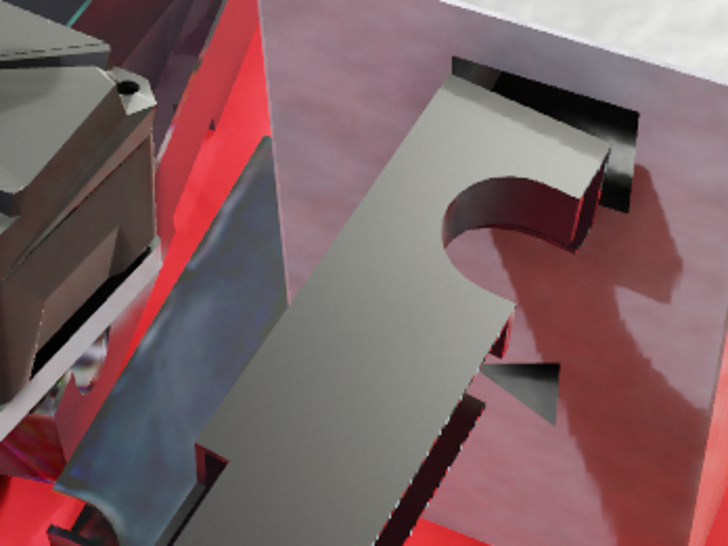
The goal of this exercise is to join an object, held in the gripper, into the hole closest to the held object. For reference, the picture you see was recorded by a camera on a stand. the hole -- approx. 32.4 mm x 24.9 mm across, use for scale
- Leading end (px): [522, 149]
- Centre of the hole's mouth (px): [541, 135]
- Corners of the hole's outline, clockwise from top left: [451, 55], [639, 112], [628, 214], [451, 157]
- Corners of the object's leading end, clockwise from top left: [449, 73], [612, 144], [593, 223], [440, 154]
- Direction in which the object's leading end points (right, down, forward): [0.49, -0.68, 0.55]
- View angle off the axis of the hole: 50.0°
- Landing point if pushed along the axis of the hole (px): [535, 127]
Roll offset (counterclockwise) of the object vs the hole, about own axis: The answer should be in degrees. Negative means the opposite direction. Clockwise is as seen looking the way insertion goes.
-5.7
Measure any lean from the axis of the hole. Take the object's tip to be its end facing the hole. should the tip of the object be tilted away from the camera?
yes
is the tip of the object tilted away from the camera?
no
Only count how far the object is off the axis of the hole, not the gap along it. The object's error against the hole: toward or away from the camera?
Toward
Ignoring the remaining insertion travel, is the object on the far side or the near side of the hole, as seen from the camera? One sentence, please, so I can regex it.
It is on the near side.
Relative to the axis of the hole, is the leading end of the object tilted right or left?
Right
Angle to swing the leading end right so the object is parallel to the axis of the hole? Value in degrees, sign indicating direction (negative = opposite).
-2.8
